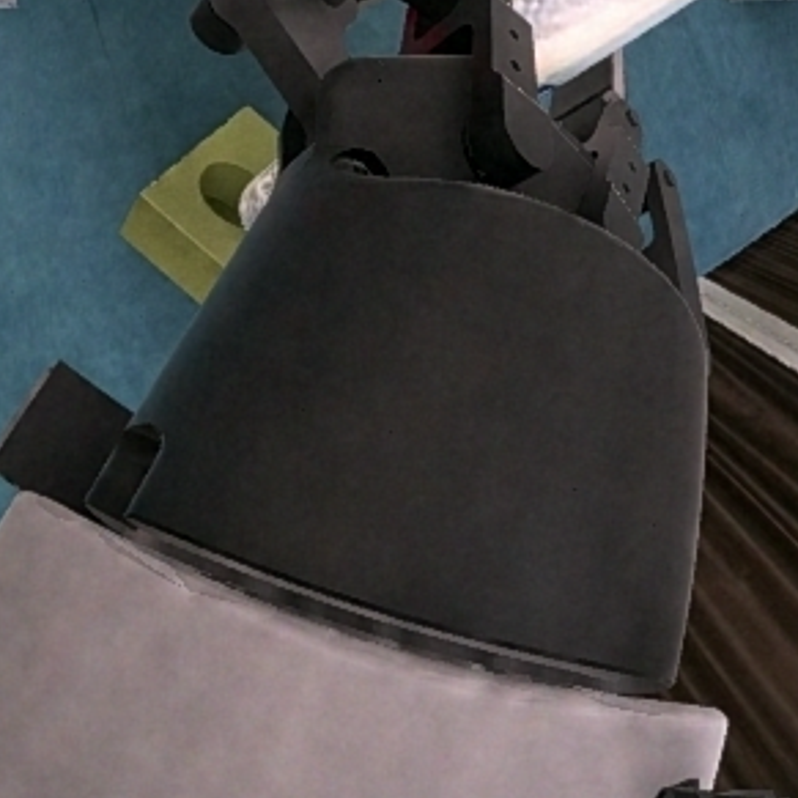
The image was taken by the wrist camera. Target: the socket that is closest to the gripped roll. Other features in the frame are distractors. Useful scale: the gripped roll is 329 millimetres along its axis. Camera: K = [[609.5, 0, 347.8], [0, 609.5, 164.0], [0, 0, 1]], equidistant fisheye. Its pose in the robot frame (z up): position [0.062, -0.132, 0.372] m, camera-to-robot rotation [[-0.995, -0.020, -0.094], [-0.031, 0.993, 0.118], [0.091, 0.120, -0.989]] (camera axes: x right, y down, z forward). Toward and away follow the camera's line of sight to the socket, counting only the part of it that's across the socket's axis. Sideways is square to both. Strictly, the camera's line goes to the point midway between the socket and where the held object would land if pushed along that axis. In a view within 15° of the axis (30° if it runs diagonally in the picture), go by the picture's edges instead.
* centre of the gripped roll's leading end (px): [272, 215]
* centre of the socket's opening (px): [236, 193]
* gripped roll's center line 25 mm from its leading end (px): [301, 194]
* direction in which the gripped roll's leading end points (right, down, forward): [-0.58, 0.41, 0.71]
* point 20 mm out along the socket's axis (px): [255, 167]
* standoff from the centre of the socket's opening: 6 mm
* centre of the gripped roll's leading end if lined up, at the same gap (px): [242, 185]
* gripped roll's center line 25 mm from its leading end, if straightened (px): [300, 182]
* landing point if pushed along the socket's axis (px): [266, 223]
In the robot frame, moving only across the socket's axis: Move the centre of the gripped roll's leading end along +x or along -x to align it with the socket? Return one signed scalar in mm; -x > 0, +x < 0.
-14
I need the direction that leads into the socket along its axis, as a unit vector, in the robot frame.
[0.48, 0.69, -0.54]
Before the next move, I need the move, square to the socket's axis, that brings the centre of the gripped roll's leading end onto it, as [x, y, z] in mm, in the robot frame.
[14.2, -12.7, -3.6]
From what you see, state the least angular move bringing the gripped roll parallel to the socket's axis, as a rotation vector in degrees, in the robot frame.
[12, -4, 6]
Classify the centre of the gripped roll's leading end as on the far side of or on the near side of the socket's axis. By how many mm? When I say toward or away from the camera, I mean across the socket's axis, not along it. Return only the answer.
3 mm to the near side
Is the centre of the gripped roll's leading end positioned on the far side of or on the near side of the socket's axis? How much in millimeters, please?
3 mm to the near side
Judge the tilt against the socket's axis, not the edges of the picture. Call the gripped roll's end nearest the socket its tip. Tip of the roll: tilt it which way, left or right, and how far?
7.8° to the right
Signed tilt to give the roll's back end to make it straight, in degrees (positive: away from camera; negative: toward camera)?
+11.6°
